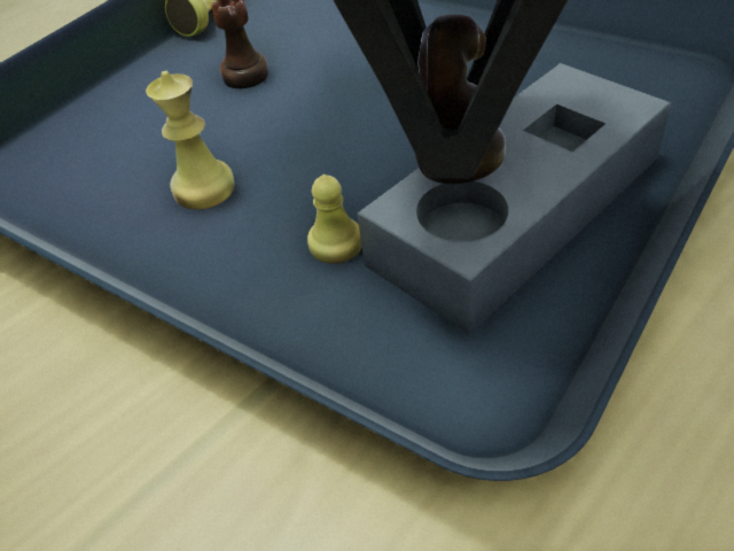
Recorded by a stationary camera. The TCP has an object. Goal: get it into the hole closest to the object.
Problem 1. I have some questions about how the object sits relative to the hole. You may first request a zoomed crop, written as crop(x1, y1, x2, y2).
crop(350, 0, 710, 360)
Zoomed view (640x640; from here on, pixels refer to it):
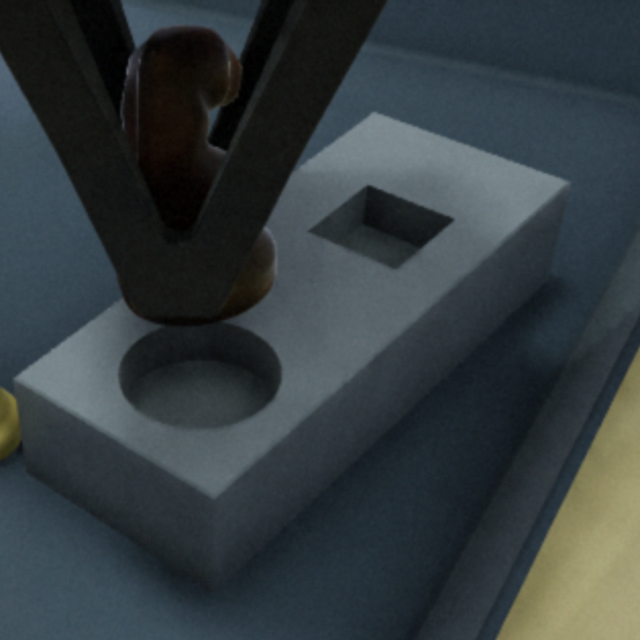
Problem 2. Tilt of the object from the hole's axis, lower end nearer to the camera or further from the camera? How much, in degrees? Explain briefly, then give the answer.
If it were straight, the object would be seen about 52° from end-on
It's seen about 58° from end-on
Its top leans 58 - 52 = 6° further from the camera, so its lower end points nearer to the camera
Final answer: Nearer, 6 deg
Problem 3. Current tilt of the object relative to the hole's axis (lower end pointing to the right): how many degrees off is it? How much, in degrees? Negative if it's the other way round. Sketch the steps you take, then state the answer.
Lower end at [199, 284]
30 mm back along its center line: [175, 133]
If it were straight, that would be at [199, 139]
The difference has a component of 23.5 px to the left
At about 6.05 px/mm, that's 23.5 / 6.05 = 3.9 mm
Its top leans asin(3.9 / 30) = 7° that way, so its lower end points to the right
Final answer: +7
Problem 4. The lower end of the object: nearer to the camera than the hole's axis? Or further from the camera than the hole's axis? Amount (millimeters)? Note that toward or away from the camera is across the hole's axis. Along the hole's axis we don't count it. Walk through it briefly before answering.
Lower end at [199, 284], hole at [199, 372]
Gap along the axis ≈ 18.8 mm
Pushed straight in, it lands at [199, 362]
Its miss has a component of 10.0 px further from the camera
Scale that way ≈ 3.44 px/mm
Offset = 10.0 / 3.44 = 2.9 mm
Final answer: Further, 2.9 mm
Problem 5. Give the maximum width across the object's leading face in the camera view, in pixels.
156 px
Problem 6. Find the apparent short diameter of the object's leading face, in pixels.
82 px
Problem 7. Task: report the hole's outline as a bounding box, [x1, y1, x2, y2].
[118, 320, 282, 428]
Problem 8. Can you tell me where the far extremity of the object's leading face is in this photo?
[200, 244]
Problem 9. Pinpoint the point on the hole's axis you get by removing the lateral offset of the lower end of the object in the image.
[199, 294]
